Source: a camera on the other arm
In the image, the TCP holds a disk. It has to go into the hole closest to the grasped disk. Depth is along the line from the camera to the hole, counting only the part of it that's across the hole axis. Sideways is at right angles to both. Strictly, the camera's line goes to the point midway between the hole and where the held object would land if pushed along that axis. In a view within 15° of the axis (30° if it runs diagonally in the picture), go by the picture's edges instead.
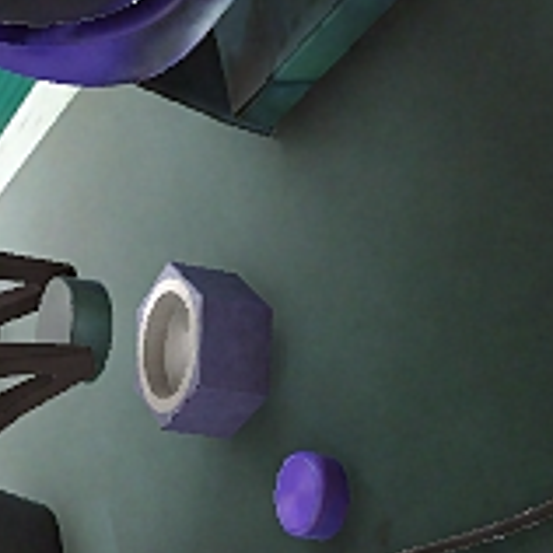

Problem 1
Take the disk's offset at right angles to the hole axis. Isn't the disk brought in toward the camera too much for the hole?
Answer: No

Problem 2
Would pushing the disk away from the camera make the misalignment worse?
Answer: Yes

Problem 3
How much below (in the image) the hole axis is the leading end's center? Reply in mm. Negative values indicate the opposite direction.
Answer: -1.0

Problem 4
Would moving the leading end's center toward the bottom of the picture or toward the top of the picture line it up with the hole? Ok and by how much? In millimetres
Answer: 1.0 mm down

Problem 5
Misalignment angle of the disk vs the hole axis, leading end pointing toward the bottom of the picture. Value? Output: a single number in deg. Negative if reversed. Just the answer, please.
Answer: 0
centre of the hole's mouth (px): [166, 345]
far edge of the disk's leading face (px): [73, 329]
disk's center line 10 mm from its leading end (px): [67, 328]
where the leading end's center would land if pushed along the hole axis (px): [144, 339]
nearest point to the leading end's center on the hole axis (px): [111, 337]
